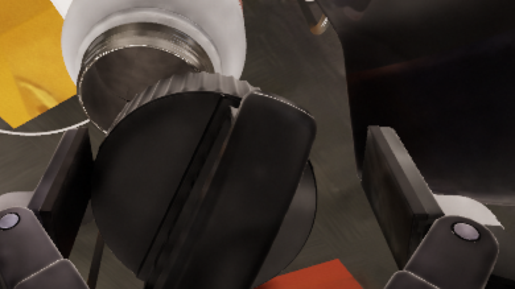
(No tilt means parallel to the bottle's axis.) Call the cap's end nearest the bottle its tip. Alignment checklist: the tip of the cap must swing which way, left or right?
left
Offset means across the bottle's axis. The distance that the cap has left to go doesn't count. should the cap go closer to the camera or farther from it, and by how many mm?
farther from the camera, 6.4 mm
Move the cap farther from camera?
Yes
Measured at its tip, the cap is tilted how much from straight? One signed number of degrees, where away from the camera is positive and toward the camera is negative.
+22°
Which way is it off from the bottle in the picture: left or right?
Right
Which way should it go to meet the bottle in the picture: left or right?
Left
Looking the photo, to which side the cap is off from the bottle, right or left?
Right
